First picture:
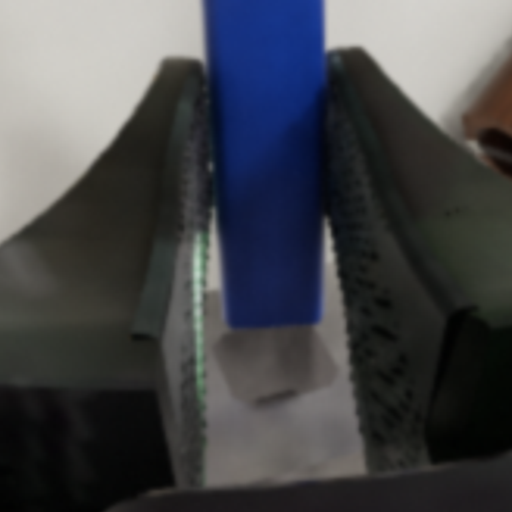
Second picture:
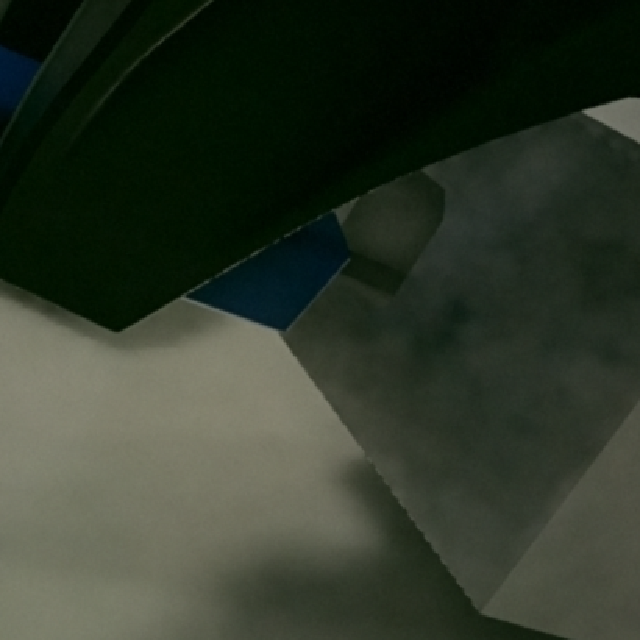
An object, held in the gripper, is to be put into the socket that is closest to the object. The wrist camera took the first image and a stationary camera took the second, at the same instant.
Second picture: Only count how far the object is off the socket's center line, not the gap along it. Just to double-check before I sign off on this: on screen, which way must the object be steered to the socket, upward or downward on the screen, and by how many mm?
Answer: Upward, 7.0 mm

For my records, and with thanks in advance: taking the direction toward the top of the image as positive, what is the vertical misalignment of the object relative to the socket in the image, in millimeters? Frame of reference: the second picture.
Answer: -7.0 mm

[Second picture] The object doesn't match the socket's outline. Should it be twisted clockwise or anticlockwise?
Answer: anticlockwise

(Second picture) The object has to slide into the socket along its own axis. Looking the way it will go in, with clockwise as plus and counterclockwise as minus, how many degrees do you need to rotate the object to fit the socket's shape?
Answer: -16°

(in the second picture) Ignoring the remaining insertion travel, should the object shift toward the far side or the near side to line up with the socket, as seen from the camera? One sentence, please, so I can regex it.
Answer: It should shift toward the near side.

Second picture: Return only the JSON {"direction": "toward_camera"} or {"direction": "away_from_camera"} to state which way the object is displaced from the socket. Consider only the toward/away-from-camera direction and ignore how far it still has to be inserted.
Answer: {"direction": "away_from_camera"}

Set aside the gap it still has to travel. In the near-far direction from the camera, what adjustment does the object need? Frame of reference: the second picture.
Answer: Move it nearer the camera.
